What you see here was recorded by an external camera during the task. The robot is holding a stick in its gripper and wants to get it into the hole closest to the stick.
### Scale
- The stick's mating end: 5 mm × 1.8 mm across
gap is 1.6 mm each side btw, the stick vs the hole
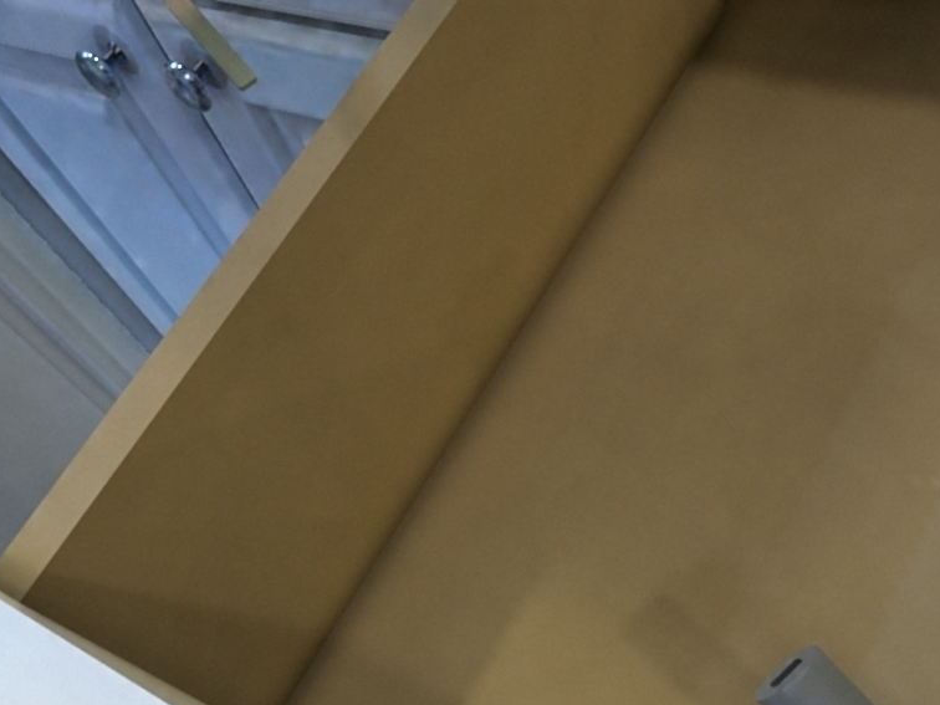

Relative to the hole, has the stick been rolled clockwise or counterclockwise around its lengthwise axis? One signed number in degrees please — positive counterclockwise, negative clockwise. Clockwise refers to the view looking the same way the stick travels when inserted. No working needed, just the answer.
1
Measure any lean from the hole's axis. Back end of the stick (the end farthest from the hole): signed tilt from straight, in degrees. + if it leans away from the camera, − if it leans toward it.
6°
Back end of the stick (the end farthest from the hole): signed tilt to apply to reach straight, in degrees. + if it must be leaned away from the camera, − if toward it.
-6°
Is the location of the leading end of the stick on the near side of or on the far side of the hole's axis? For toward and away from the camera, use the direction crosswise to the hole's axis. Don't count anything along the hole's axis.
Far side
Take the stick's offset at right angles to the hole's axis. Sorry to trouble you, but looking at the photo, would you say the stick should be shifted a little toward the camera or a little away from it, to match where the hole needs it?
toward
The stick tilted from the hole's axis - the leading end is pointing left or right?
Left
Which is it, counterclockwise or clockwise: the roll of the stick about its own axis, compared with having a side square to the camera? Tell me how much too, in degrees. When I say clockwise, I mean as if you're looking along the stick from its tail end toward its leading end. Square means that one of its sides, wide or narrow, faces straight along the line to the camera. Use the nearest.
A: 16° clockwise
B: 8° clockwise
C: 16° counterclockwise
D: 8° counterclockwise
C
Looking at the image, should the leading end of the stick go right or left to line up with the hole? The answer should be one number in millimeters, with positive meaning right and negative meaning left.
-3
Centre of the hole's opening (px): [786, 672]
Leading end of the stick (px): [249, 84]
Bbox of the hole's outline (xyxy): [769, 658, 802, 687]
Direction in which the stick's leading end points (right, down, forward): [0.63, 0.76, -0.12]
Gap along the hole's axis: 164 mm
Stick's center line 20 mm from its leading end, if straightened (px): [185, 16]
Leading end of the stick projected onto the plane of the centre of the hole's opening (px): [793, 659]
